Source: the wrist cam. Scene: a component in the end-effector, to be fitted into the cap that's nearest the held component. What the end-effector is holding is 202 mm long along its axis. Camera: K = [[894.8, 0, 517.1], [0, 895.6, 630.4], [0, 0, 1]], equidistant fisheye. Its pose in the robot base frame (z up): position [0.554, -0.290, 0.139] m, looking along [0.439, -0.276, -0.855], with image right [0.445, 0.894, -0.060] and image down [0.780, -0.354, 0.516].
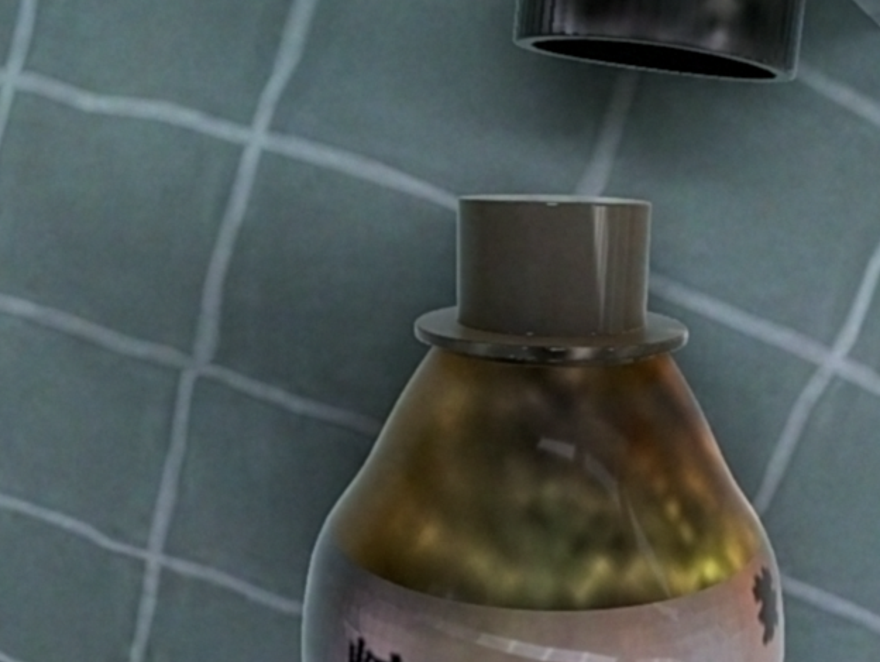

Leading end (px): [554, 197]
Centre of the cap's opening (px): [654, 57]
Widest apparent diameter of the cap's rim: 248 px
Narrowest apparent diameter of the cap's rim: 24 px
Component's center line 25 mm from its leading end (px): [550, 403]
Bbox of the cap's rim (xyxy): [531, 38, 777, 78]
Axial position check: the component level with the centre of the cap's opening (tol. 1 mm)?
No
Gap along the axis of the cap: 17.8 mm
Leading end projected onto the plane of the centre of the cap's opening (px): [568, 47]
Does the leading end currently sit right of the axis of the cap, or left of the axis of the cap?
Left
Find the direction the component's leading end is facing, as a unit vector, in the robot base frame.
[-0.89, 0.45, -0.02]
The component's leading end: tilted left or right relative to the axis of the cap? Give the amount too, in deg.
Left, 4°
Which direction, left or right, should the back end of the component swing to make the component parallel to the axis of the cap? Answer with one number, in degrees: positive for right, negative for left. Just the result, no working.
-4
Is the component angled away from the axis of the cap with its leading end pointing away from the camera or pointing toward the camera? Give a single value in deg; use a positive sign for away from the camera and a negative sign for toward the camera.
1
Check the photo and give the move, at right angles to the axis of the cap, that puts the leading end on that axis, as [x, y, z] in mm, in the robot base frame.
[5.0, 8.2, -1.1]
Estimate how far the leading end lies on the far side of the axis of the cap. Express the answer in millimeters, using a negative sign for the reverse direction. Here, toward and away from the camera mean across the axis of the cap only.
-1.4
